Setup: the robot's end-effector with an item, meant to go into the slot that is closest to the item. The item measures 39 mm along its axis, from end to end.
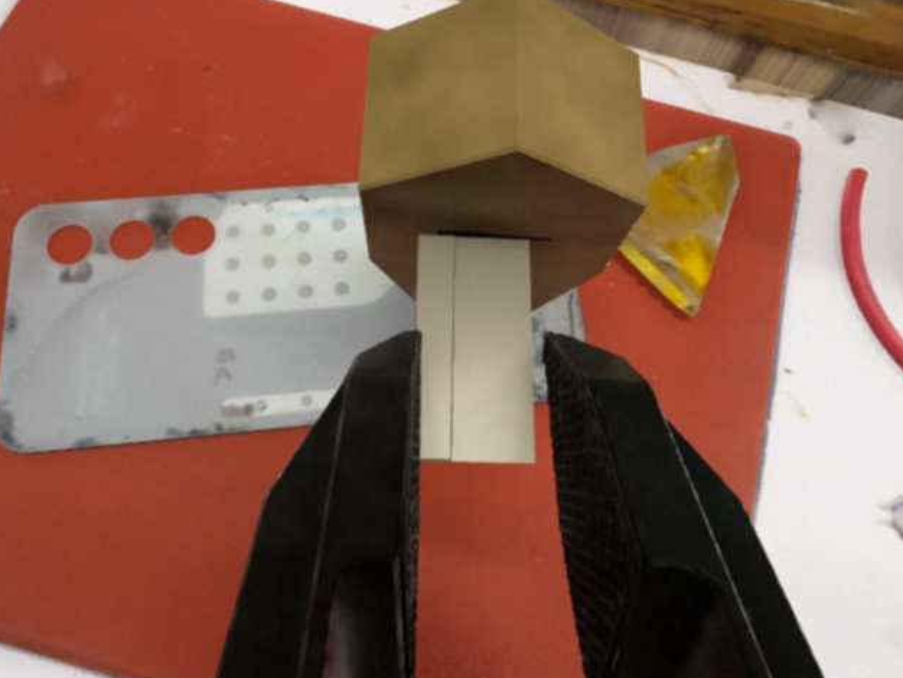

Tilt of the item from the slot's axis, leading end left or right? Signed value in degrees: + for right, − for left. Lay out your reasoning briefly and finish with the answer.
Leading end at [473, 238]
30 mm back along its center line: [472, 405]
If it were straight, that would be at [470, 406]
The difference has a component of 2.4 px right
At about 6.25 px/mm, that's 2.4 / 6.25 = 0.4 mm
Its tail end leans asin(0.4 / 30) = 1° that way, so its leading end points left
Answer: -1
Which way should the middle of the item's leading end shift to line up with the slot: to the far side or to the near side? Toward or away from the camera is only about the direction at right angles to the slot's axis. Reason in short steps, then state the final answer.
Leading end at [473, 238], slot at [495, 236]
Gap along the axis ≈ 1.9 mm
Pushed straight in, it lands at [474, 228]
Its miss has a component of 8.6 px to the near side
Scale that way ≈ 2.61 px/mm
Offset = 8.6 / 2.61 = 3.3 mm
Answer: Far side
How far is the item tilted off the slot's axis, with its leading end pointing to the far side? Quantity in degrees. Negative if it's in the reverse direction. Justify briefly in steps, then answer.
If it were straight, the item would be seen about 63° from end-on
It's seen about 61° from end-on
Its tail end leans 63 - 61 = 2° to the near side, so its leading end points to the far side
Answer: 2
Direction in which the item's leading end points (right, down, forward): [0.02, -0.94, 0.33]
